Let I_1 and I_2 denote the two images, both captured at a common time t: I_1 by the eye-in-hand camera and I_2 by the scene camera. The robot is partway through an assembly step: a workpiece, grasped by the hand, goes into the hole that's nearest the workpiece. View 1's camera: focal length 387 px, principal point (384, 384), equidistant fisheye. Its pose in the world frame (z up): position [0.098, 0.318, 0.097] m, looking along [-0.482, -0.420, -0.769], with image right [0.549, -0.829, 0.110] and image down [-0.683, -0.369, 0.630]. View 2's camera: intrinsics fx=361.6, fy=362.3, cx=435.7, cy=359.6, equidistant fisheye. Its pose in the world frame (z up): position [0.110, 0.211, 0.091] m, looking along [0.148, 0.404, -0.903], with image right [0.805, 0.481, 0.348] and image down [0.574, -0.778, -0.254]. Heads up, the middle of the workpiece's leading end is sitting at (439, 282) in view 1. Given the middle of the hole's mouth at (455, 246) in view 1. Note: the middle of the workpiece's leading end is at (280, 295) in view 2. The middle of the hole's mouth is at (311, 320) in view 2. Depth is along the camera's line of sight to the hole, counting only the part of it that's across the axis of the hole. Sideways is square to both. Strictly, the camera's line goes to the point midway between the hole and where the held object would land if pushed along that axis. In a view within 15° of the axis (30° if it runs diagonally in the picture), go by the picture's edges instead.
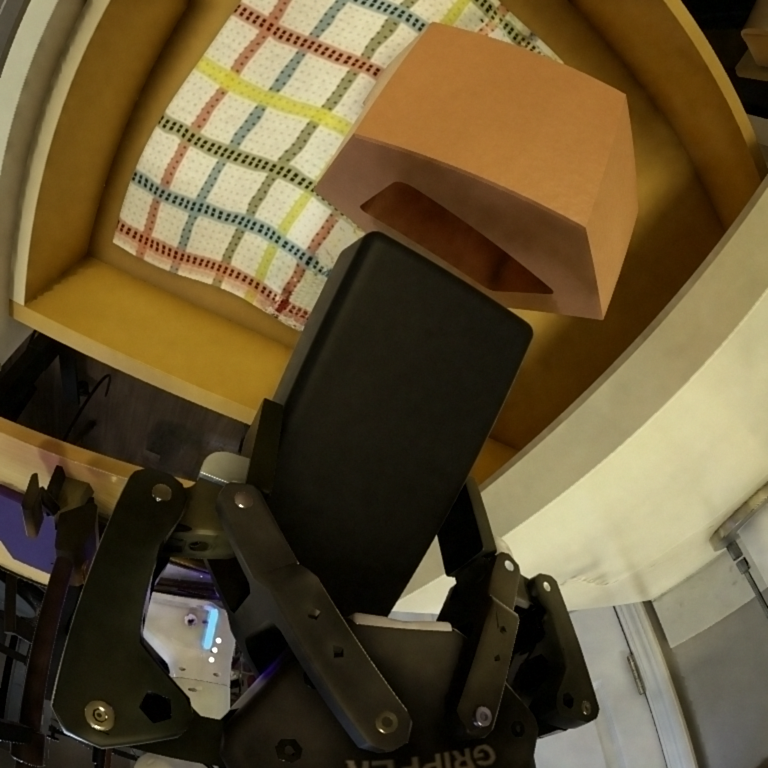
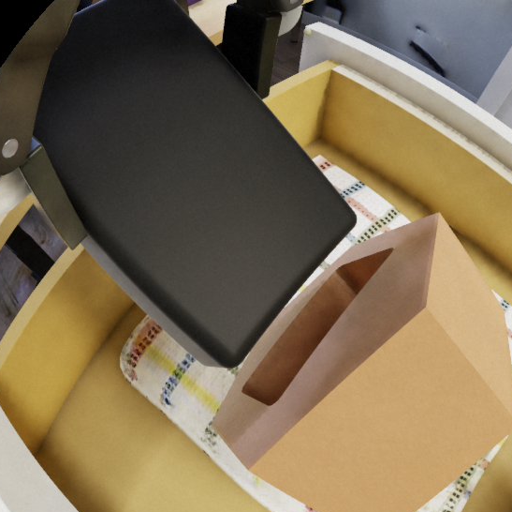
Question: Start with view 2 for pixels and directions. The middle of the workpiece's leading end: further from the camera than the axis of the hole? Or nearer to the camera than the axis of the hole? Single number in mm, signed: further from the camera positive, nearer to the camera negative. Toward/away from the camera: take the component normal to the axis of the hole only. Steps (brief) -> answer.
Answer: View 2: leading end at (280, 295), hole at (311, 320)
View 1: leading end at (439, 282), hole at (455, 246)
Let g be the gap along the axis, d the offset away from view 2's camera, and s the offset downward in view 2
s ≈ 1.7 mm
In view 2 it looks 15.7 mm out along the axis: 0.96 g + 0.27 d = 15.7
In view 1 it looks 0.1 mm across the axis (right is positive): -0.69 d + 0.73 s = 0.1
Solving: g = 15.9 mm, d = 1.7 mm
Answer: 1.7
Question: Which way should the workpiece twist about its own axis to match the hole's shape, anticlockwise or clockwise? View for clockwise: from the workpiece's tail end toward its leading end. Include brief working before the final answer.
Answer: Across its leading end, its midline runs from (222, 370) to (333, 236)
Matched to the hole, that would run from (221, 369) to (335, 235)
So it's rolled about 3° anticlockwise
Answer: clockwise
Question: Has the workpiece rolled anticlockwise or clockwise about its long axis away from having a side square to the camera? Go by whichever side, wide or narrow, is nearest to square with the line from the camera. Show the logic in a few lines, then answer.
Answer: Across its leading end, its midline runs from (222, 370) to (333, 236)
Square to the camera, that would run from (218, 364) to (346, 231)
So it's rolled about 21° anticlockwise
Answer: anticlockwise
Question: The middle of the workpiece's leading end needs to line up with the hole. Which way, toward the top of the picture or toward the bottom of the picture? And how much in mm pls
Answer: 1.7 mm up
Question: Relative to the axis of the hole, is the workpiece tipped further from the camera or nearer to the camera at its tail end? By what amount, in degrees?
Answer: 1° nearer
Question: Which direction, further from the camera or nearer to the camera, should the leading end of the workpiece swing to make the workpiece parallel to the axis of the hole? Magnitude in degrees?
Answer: 1° nearer
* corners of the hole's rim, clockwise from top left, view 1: (356, 207), (399, 178), (558, 294), (489, 291)
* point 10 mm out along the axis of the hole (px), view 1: (445, 267)
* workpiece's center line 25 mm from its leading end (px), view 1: (412, 338)
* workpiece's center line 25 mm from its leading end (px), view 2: (236, 249)
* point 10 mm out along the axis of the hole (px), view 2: (294, 303)
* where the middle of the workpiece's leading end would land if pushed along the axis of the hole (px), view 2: (307, 322)
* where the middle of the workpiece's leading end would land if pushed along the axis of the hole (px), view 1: (455, 248)
